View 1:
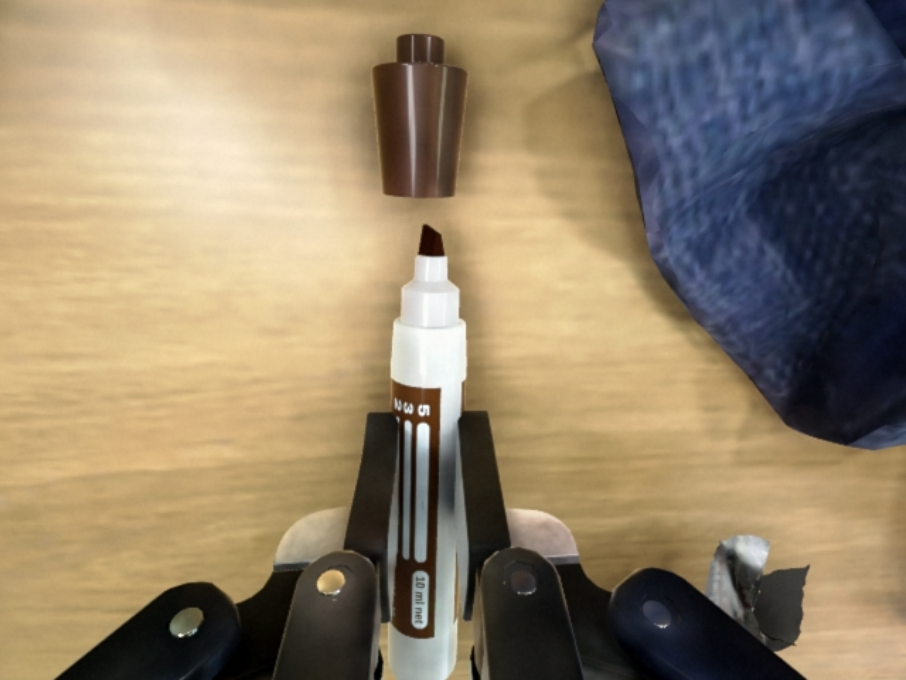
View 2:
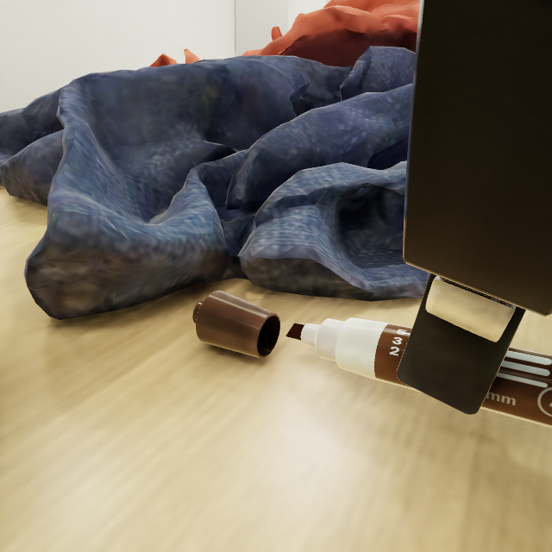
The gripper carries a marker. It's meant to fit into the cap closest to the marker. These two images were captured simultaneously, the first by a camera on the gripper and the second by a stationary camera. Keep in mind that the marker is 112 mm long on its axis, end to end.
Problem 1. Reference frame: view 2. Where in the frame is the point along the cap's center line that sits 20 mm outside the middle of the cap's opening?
[323, 354]
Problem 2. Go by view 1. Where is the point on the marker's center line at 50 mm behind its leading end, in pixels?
[425, 442]
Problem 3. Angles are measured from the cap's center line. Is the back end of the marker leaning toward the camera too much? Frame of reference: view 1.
Yes
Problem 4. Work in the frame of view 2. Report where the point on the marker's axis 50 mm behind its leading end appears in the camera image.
[443, 367]
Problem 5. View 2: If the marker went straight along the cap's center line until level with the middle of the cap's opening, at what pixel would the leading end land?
[272, 325]
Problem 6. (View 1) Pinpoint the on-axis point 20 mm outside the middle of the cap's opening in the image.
[418, 287]
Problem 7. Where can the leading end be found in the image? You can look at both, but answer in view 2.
[287, 330]
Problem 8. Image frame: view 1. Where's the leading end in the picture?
[430, 224]
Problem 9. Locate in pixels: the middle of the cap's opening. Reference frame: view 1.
[419, 195]
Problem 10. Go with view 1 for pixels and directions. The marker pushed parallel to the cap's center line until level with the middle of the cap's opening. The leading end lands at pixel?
[431, 196]
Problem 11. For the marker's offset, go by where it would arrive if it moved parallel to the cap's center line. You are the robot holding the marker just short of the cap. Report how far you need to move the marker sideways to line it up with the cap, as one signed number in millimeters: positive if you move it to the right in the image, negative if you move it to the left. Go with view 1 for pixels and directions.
-2 mm
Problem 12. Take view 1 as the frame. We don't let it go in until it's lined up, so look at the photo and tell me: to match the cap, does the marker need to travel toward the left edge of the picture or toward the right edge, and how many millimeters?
Toward the left edge, 2 mm
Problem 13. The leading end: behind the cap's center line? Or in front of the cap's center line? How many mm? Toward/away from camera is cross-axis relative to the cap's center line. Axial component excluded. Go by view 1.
In front, 3 mm
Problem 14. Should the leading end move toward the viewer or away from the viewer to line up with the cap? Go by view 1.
Away
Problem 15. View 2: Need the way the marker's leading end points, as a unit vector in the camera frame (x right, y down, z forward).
[-0.85, -0.15, 0.51]
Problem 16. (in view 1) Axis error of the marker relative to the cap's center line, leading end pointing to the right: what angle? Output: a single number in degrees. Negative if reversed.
0
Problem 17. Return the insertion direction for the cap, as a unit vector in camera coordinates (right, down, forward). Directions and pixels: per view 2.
[-0.85, -0.24, 0.46]
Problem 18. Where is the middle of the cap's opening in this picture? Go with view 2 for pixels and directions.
[268, 335]
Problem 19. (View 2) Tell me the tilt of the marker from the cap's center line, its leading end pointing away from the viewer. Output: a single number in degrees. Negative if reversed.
4
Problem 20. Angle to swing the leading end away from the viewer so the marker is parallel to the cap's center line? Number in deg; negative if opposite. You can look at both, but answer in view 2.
-4
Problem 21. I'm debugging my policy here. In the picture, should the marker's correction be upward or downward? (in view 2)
Downward
